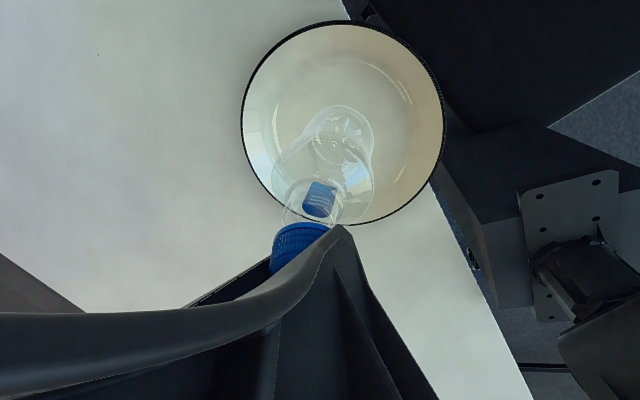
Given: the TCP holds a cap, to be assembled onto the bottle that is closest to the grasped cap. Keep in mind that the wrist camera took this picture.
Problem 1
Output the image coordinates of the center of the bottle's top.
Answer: [306, 223]
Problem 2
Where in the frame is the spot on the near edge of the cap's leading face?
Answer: [316, 222]
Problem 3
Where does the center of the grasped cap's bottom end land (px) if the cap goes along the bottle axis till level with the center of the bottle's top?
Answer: [310, 234]
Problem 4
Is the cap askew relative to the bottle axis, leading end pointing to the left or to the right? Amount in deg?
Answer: 12° left
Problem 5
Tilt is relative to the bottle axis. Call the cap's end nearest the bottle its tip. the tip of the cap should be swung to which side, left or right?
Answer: right
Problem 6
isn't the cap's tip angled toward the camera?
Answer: yes
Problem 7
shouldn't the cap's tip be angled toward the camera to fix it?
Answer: no
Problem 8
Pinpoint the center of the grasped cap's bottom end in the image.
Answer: [307, 244]
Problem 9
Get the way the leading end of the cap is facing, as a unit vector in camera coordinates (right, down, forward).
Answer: [0.02, -0.68, 0.73]
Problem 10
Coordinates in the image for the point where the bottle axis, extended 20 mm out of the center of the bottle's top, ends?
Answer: [295, 251]
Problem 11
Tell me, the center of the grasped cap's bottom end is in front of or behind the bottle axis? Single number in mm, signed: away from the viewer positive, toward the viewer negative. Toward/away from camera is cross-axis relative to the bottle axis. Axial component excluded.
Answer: 6.0
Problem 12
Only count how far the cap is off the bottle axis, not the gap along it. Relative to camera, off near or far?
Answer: Far
